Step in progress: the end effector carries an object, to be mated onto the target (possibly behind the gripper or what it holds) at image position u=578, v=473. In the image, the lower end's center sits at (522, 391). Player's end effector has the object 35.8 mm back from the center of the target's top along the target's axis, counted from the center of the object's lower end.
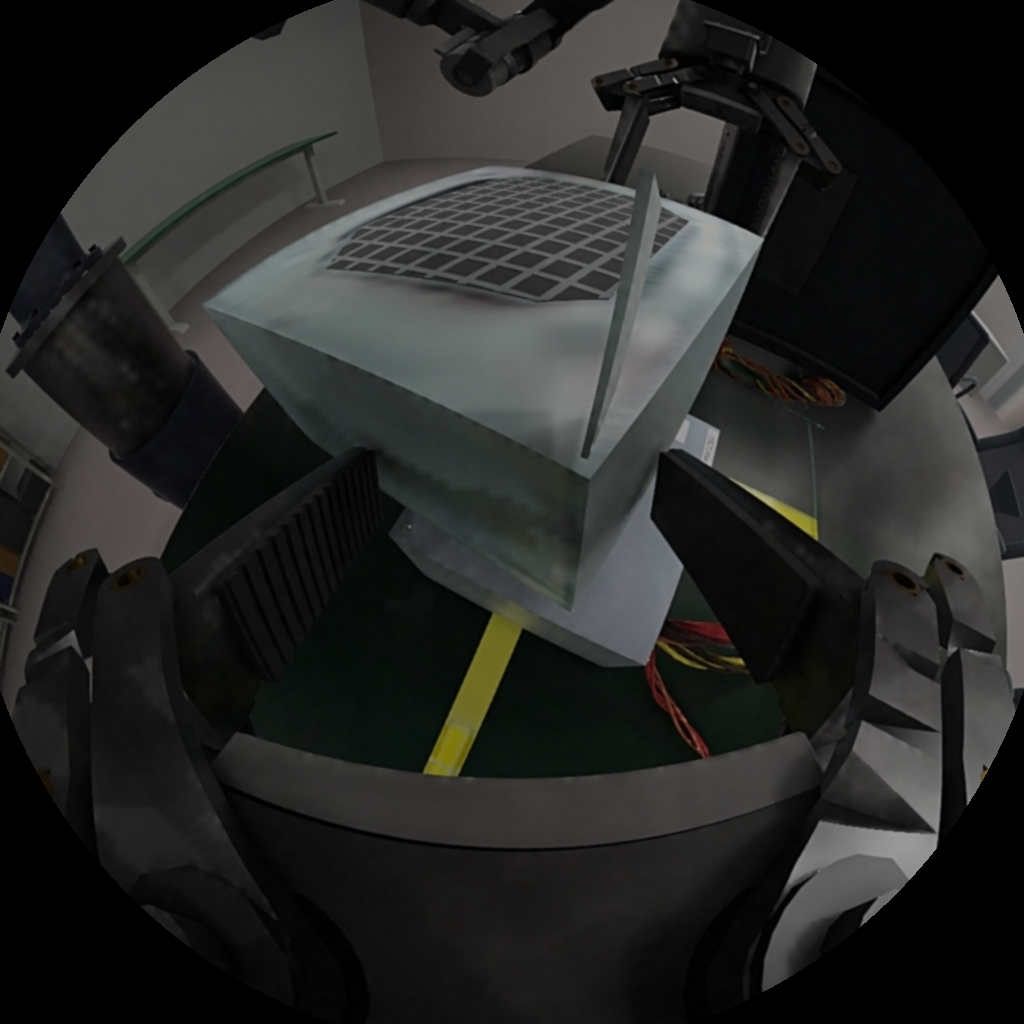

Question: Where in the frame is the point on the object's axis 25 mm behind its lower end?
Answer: (522, 350)
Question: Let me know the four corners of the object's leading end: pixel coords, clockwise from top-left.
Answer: (307, 437), (493, 286), (706, 372), (576, 619)
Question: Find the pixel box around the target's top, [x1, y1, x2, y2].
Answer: [386, 344, 721, 667]
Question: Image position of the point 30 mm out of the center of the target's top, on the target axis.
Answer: (587, 441)
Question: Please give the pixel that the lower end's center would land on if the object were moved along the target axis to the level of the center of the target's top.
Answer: (520, 434)
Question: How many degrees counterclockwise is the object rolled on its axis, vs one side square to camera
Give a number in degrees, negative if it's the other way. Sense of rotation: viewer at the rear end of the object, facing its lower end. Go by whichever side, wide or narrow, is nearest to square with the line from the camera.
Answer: -33
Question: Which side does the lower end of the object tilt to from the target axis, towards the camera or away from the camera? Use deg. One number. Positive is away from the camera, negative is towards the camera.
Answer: -4
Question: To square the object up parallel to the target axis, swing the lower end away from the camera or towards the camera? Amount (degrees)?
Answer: 4 deg away
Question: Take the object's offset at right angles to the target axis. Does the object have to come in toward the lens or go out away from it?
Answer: in
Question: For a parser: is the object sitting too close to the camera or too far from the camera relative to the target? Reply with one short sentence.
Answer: It is too far from the camera.
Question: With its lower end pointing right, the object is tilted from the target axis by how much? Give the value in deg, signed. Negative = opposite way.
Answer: +1
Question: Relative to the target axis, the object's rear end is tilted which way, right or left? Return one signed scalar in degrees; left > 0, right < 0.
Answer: +1
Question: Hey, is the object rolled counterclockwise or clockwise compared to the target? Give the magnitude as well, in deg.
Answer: 6 deg clockwise
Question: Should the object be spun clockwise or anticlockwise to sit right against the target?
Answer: anticlockwise
